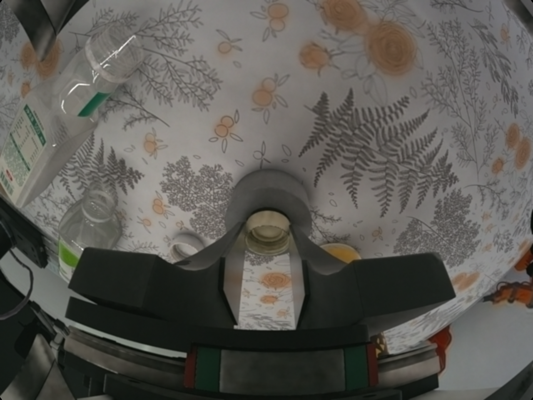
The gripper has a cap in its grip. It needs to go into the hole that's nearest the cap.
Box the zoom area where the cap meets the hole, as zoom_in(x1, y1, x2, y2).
zoom_in(230, 190, 330, 290)
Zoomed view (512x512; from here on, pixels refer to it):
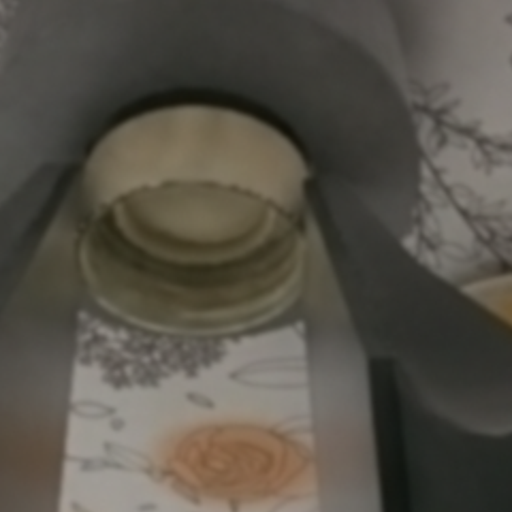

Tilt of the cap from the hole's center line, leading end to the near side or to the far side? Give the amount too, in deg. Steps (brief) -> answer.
Leading end at (196, 187)
10 mm back along its center line: (194, 244)
If it were straight, that would be at (193, 236)
The difference has a component of 8.5 px to the far side
At about 5.89 px/mm, that's 8.5 / 5.89 = 1.4 mm
Its tail end leans asin(1.4 / 10) = 8° that way, so its leading end points to the near side
Answer: Near side, 8 deg

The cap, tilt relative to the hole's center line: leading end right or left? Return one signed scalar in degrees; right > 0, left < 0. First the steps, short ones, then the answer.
Leading end at (196, 187)
10 mm back along its center line: (194, 244)
If it were straight, that would be at (193, 236)
The difference has a component of 0.9 px right
At about 7.86 px/mm, that's 0.9 / 7.86 = 0.1 mm
Its tail end leans asin(0.1 / 10) = 1° that way, so its leading end points left
Answer: -1

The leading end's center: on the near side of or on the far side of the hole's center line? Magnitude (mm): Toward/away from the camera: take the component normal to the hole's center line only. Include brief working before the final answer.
Leading end at (196, 187), hole at (196, 185)
Gap along the axis ≈ 4.2 mm
Pushed straight in, it lands at (197, 168)
Its miss has a component of 17.2 px to the near side
Scale that way ≈ 5.73 px/mm
Offset = 17.2 / 5.73 = 3.0 mm
Answer: Near side, 3.0 mm
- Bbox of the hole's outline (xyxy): [78, 87, 313, 272]
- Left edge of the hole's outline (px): (78, 179)
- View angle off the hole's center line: 38 deg
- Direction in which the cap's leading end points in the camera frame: [0.03, -0.64, 0.76]
